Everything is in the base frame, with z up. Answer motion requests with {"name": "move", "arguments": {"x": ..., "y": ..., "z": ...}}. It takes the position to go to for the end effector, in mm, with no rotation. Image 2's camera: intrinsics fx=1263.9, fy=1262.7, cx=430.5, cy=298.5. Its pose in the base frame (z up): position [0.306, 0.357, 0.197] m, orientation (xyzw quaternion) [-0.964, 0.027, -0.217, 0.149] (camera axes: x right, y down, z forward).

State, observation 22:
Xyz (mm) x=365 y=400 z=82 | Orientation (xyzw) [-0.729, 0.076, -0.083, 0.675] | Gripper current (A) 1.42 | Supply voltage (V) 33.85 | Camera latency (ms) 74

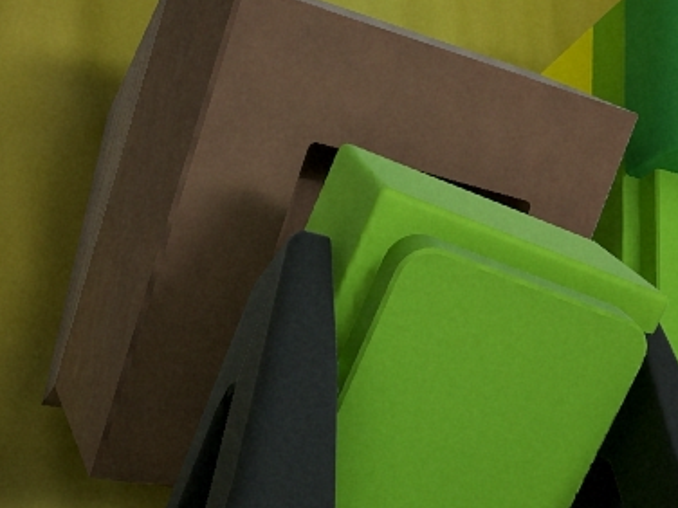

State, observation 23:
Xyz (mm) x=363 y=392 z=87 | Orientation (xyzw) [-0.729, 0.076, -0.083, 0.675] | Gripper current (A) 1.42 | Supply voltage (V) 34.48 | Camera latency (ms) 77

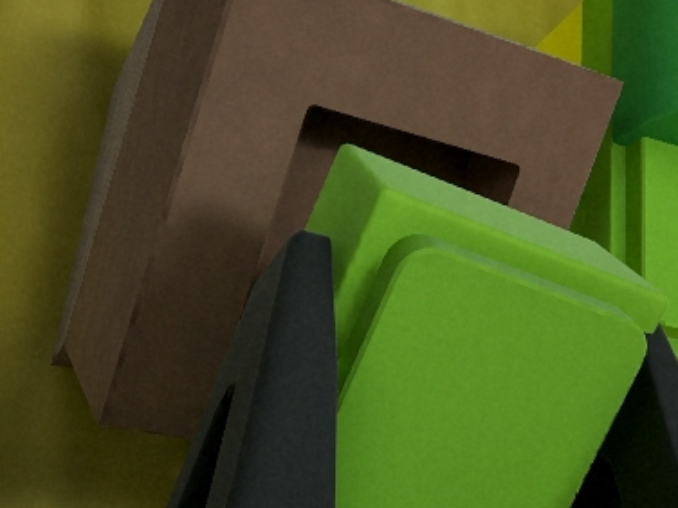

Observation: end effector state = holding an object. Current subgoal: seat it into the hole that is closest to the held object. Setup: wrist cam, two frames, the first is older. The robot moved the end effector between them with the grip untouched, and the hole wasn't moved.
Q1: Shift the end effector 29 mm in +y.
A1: {"name": "move", "arguments": {"x": 363, "y": 421, "z": 87}}

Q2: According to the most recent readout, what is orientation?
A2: [-0.729, 0.076, -0.083, 0.675]
